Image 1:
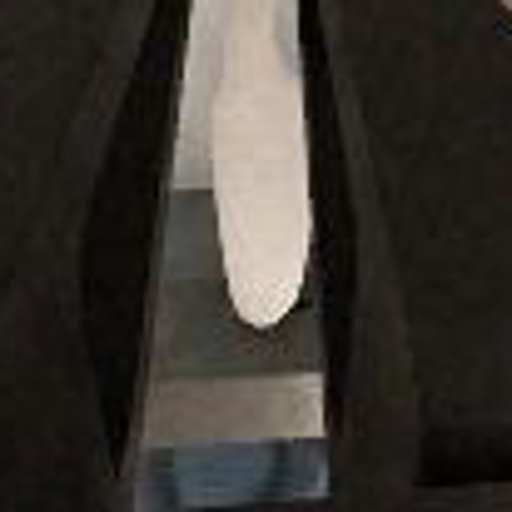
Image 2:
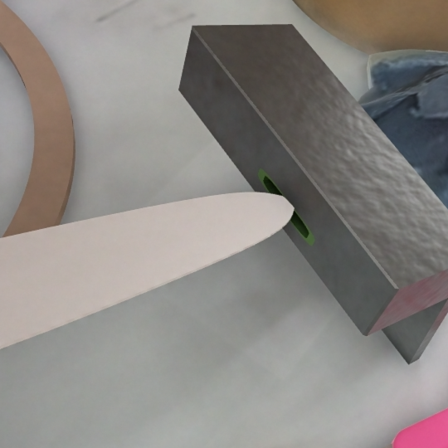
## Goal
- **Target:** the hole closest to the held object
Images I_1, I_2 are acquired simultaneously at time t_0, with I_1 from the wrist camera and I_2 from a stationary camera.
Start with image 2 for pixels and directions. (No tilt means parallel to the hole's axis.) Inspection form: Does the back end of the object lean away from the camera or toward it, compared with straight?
The back end leans 2° toward the camera.
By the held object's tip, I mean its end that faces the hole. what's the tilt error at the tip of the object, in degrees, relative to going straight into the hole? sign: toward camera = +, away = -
-2°
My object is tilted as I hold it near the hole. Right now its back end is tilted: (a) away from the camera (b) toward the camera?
b
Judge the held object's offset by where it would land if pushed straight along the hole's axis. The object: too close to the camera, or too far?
Too close
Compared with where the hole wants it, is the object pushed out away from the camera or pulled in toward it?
Pulled in
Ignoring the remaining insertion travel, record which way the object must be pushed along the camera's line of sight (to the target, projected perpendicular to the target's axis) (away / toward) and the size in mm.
Away, 4 mm
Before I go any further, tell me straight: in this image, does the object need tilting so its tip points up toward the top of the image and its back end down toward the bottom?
No
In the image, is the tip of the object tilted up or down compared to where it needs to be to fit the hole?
up
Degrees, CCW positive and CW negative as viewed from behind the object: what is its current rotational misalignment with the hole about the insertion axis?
6°
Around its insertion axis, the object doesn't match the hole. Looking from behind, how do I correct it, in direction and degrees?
Clockwise by 6°
